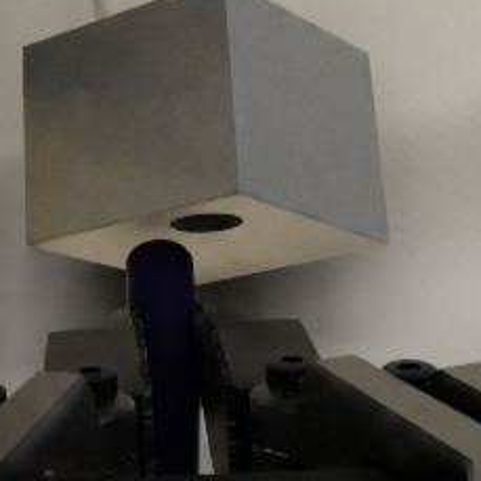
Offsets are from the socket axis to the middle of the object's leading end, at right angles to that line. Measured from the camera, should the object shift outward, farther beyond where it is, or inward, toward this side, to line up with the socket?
Inward
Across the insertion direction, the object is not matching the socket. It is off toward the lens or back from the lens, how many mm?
Back from the lens, 2.5 mm.
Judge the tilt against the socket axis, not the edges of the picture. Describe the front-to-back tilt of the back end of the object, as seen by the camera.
Leaning toward the camera
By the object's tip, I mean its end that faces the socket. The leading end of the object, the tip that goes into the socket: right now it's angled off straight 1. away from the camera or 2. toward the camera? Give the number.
1
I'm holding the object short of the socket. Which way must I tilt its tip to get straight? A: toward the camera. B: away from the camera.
A
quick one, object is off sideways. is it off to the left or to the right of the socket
to the left
